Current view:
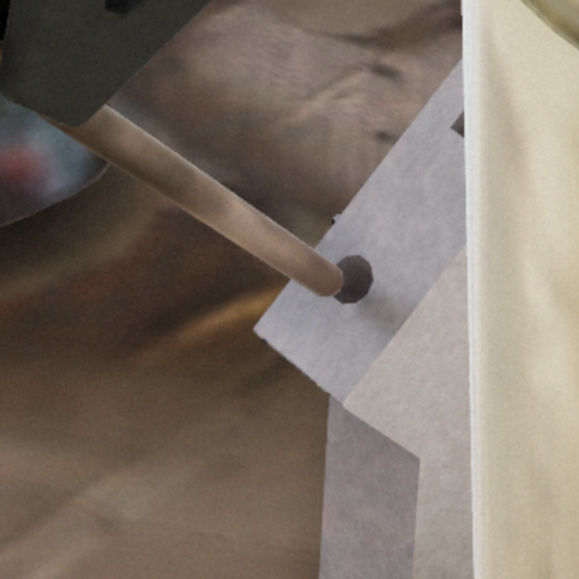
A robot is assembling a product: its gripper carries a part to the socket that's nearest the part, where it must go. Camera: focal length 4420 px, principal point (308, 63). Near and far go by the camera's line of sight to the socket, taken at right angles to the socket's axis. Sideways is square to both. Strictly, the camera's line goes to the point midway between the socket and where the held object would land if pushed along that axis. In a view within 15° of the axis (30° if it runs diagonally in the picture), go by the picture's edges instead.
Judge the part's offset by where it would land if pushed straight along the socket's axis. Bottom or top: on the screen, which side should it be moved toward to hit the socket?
top
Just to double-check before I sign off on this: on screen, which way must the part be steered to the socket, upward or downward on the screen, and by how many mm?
Upward, 1.9 mm
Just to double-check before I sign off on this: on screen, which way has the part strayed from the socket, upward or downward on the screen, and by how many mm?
Downward, 1.9 mm
